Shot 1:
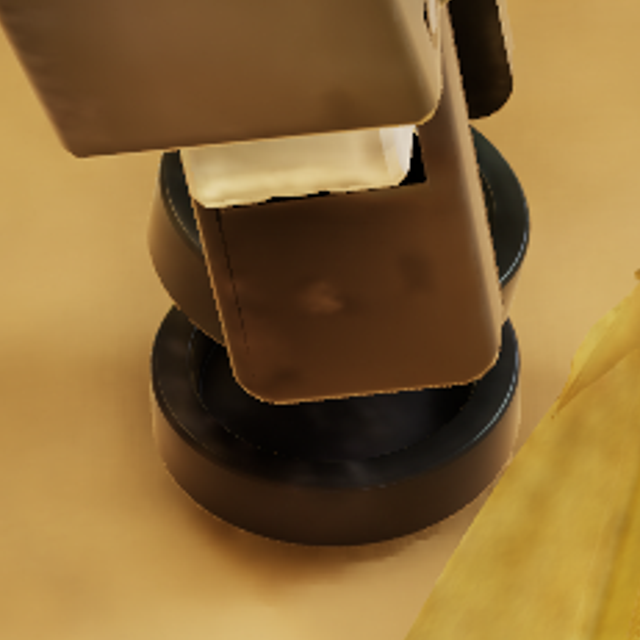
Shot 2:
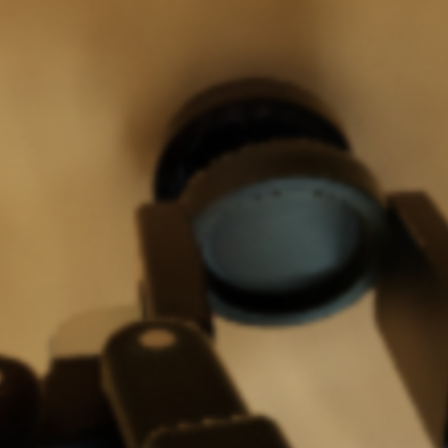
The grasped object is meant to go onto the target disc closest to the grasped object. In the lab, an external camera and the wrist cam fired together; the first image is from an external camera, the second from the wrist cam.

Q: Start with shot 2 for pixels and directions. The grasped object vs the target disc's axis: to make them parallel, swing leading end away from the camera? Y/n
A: Yes
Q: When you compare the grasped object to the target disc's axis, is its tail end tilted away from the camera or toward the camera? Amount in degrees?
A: Away, 11.2 degrees
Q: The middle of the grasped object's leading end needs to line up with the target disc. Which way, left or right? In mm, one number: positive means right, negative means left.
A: -2.6
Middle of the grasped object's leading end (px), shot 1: (331, 258)
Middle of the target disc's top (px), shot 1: (335, 355)
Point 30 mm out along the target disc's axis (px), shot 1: (329, 88)
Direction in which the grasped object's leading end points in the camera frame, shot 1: [-0.22, 0.76, 0.61]
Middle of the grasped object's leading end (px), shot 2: (279, 220)
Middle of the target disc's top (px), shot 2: (256, 190)
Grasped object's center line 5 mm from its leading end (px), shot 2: (283, 245)
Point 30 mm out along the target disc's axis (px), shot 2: (276, 311)
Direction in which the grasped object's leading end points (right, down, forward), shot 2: [-0.03, -0.63, 0.77]
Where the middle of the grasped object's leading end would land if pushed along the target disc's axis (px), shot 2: (273, 188)
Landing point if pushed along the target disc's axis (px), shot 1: (332, 334)
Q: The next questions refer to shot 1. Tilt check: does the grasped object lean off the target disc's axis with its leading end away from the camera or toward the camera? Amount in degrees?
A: Toward, 0.6 degrees
